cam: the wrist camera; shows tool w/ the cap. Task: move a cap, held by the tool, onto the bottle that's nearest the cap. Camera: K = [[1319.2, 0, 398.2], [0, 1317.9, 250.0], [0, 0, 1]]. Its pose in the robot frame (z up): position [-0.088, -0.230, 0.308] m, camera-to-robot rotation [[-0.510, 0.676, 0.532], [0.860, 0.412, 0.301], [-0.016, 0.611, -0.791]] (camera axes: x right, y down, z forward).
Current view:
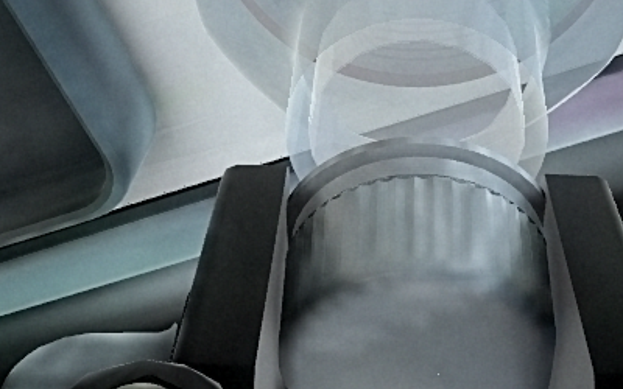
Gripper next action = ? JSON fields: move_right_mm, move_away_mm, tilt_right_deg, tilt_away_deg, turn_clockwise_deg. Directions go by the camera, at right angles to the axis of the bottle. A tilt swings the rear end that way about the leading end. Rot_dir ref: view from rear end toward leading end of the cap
{"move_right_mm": -0.2, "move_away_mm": -4.7, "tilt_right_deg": -1, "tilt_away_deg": -8, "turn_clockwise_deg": 0}
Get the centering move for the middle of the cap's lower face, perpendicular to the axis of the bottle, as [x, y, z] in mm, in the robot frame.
[-4.0, -2.6, 0.0]
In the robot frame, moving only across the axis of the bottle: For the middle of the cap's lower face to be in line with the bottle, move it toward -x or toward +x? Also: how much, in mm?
4.0 mm -x
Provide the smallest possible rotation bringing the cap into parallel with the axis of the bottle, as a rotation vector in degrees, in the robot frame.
[5, -6, 0]
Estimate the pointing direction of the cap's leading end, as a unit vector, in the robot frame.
[-0.11, -0.08, -0.99]
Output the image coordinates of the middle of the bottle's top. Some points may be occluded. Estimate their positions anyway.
[416, 136]
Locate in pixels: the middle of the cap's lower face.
[417, 239]
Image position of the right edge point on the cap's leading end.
[557, 239]
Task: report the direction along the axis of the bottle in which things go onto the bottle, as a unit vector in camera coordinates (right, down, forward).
[0.02, -0.61, 0.79]
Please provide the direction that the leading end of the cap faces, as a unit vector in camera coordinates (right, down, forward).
[0.00, -0.71, 0.70]
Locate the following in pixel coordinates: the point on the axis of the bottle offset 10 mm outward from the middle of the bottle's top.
[416, 193]
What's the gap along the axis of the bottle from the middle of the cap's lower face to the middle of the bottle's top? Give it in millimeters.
11.2 mm
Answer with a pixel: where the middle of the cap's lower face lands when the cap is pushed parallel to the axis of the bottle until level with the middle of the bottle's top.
[418, 174]
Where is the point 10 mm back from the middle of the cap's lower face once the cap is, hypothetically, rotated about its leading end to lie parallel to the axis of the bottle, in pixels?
[417, 305]
